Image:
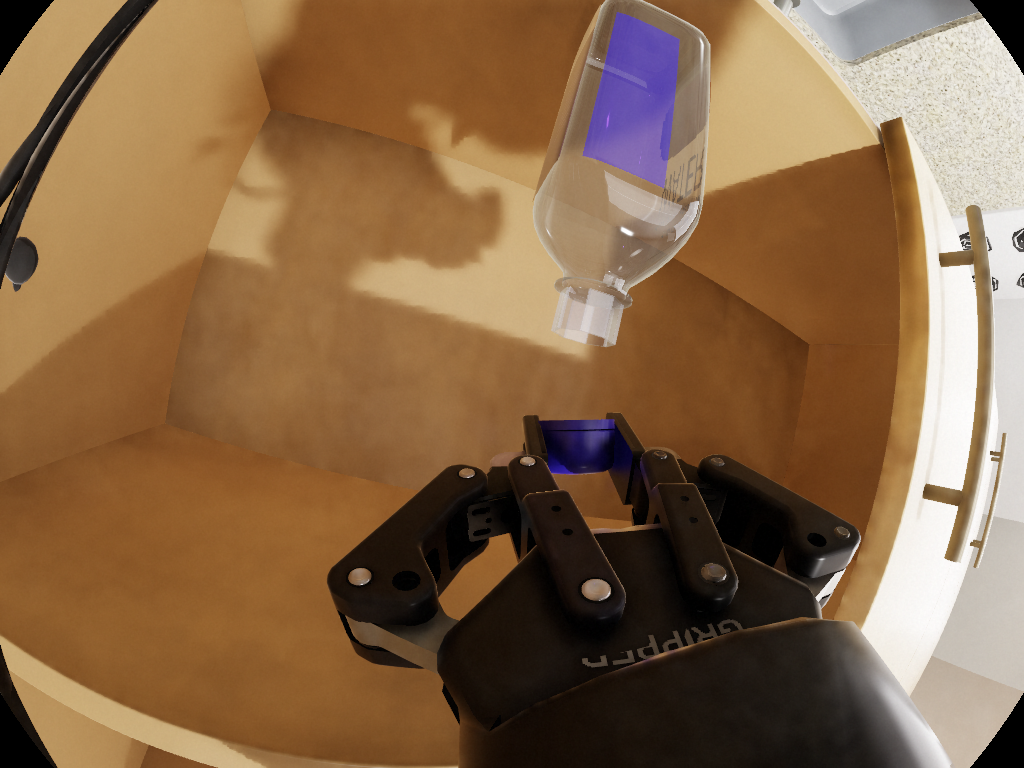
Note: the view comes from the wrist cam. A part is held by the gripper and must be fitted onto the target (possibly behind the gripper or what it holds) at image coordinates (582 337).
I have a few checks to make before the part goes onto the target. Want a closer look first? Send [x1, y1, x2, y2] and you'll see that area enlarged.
[480, 280, 690, 490]
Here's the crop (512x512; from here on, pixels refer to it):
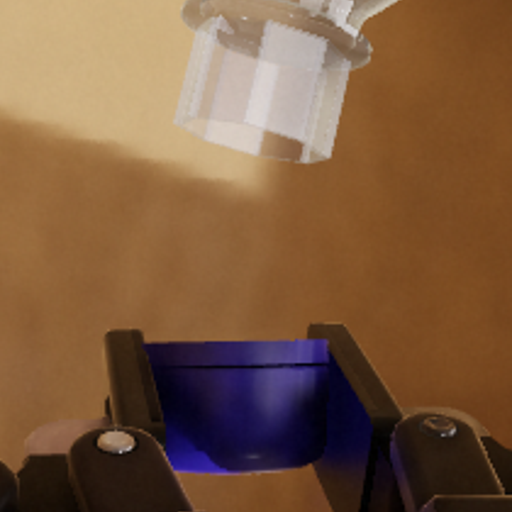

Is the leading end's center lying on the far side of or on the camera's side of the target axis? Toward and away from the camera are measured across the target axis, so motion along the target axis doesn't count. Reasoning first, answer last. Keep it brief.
Leading end at [232, 341], target at [250, 140]
Gap along the axis ≈ 31.5 mm
Pushed straight on, it lands at [279, 153]
Its miss has a component of 6.0 px away from the camera
Scale that way ≈ 1.15 px/mm
Offset = 6.0 / 1.15 = 5.2 mm
=> Far side

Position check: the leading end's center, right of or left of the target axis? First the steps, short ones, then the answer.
Leading end at [232, 341], target at [250, 140]
Gap along the axis ≈ 31.5 mm
Pushed straight on, it lands at [279, 153]
Its miss has a component of 30.7 px right
Scale that way ≈ 6.19 px/mm
Offset = 30.7 / 6.19 = 5.0 mm
=> Right

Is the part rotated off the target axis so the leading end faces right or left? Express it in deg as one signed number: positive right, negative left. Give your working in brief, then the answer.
Leading end at [232, 341]
20 mm back along its center line: [233, 464]
If it were straight, that would be at [201, 460]
The difference has a component of 32.3 px right
At about 6.15 px/mm, that's 32.3 / 6.15 = 5.3 mm
Its back end leans asin(5.3 / 20) = 15° that way, so its leading end points left
=> -15
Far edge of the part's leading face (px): [231, 341]
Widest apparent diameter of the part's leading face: 190 px
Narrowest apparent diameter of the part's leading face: 1 px
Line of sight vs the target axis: 79 deg
